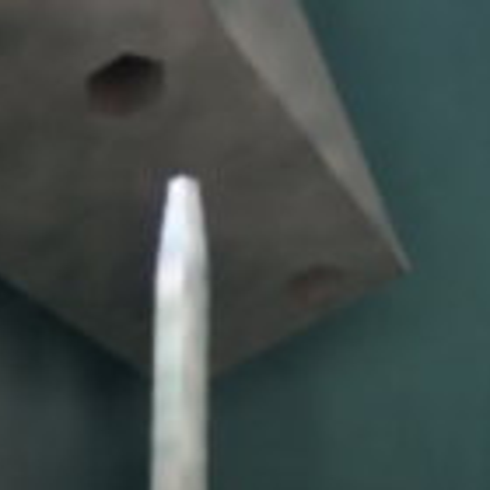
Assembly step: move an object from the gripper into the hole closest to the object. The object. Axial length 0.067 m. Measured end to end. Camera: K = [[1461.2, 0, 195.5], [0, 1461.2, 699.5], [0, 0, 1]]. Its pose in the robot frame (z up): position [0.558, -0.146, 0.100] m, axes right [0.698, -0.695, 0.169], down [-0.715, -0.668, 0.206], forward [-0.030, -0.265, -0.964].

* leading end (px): [183, 186]
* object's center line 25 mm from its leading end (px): [178, 483]
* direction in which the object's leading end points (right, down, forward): [0.01, -0.95, 0.30]
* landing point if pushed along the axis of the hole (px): [145, 83]
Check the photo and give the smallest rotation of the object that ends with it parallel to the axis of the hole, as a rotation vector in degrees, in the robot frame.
[6, 7, 16]
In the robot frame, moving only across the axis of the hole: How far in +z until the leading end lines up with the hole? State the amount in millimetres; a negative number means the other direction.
0.2
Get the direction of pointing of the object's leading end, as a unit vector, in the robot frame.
[0.68, 0.55, -0.49]
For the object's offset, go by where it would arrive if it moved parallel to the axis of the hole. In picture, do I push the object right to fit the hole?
No
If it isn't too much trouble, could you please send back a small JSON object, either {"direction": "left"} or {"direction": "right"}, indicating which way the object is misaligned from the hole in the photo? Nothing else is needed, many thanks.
{"direction": "right"}
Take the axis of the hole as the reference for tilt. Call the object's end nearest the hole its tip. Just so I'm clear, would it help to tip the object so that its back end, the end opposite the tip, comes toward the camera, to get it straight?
No
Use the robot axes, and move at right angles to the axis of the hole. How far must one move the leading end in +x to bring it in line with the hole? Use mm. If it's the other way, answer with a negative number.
-1.4
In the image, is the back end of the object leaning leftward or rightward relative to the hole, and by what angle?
Leftward, 18°
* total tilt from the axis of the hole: 19°
